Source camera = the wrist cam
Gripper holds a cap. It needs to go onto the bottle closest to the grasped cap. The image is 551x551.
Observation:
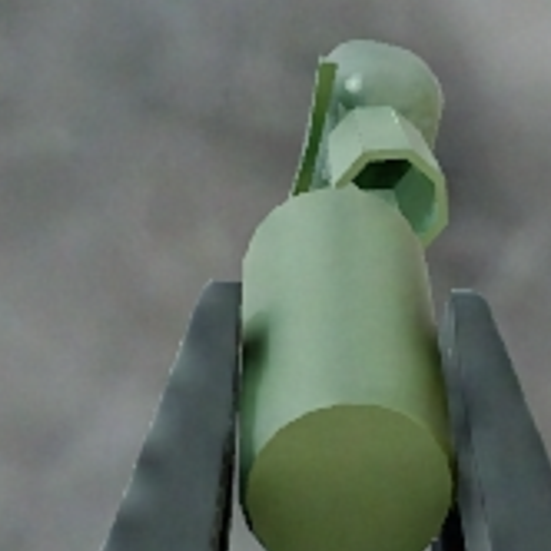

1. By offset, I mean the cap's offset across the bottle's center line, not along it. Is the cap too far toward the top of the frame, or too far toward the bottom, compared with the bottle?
Too far toward the bottom
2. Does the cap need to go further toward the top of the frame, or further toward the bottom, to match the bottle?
Further toward the top
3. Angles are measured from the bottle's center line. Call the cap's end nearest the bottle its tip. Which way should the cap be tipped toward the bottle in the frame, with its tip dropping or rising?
dropping
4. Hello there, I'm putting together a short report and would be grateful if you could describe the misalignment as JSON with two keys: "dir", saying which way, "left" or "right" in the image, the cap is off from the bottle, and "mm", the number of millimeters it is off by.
{"dir": "left", "mm": 8.0}
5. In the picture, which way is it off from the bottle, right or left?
left
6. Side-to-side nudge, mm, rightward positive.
8.0 mm
